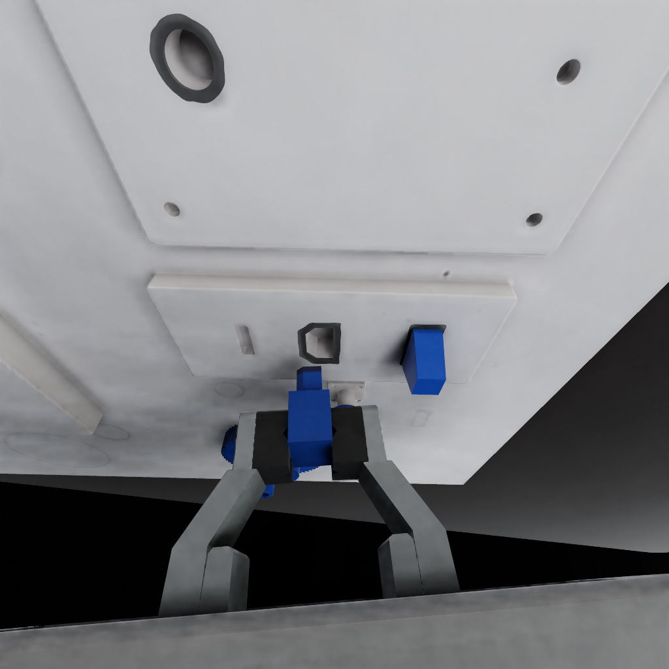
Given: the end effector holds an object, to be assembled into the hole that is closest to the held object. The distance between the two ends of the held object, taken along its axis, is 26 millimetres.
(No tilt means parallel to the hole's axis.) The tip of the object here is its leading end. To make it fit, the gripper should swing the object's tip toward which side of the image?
Right

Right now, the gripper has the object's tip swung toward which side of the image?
Left

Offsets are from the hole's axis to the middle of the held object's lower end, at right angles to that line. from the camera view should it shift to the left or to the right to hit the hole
to the right

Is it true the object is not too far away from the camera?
No
